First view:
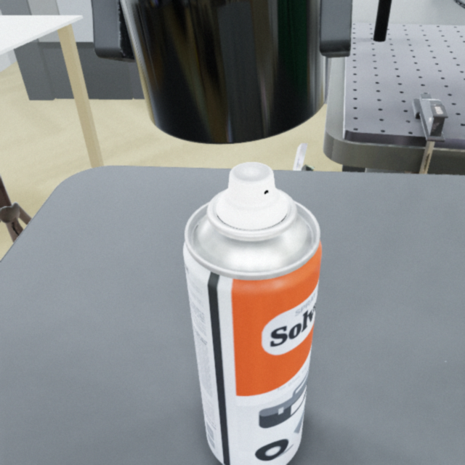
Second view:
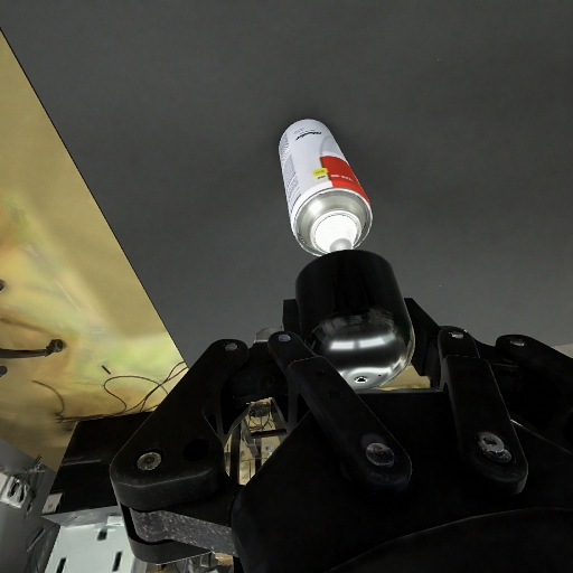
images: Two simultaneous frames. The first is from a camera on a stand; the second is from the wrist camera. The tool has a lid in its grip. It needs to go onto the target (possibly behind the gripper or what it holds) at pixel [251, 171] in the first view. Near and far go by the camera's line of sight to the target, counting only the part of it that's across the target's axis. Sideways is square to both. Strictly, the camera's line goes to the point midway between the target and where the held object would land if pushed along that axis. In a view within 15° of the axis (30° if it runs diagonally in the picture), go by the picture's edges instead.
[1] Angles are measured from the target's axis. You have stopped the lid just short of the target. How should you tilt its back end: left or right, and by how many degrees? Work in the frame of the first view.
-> Right, 4.5°

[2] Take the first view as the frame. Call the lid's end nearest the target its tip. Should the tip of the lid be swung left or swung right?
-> It should be swung left.

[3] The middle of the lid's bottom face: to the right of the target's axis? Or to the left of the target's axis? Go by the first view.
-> Left

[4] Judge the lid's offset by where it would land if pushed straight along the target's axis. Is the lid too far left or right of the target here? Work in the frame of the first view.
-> left

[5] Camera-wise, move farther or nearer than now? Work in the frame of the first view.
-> Farther

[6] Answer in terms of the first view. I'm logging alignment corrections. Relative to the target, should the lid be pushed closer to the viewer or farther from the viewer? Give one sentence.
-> It should be pushed farther from the viewer.

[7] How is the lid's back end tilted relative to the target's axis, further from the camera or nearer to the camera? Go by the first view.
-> Nearer

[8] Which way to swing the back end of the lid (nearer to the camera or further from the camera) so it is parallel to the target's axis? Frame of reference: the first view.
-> Further
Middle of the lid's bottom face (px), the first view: x=236, y=95
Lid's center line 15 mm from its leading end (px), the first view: x=230, y=45
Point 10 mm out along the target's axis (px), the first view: x=251, y=145
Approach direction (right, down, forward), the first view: [0.03, 0.79, 0.61]
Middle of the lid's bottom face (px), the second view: x=344, y=286
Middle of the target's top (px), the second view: x=340, y=247
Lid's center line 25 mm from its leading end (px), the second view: x=351, y=325
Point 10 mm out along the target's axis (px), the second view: x=344, y=258
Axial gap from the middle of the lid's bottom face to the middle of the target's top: 0.0285 m
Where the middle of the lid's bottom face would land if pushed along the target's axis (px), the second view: x=334, y=254
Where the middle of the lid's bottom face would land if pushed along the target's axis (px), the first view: x=238, y=178

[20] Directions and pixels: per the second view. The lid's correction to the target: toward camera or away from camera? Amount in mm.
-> Toward camera, 3.6 mm.

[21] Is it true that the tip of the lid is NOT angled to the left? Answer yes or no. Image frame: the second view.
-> yes

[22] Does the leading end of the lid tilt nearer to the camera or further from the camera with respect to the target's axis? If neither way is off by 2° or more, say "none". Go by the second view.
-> Nearer
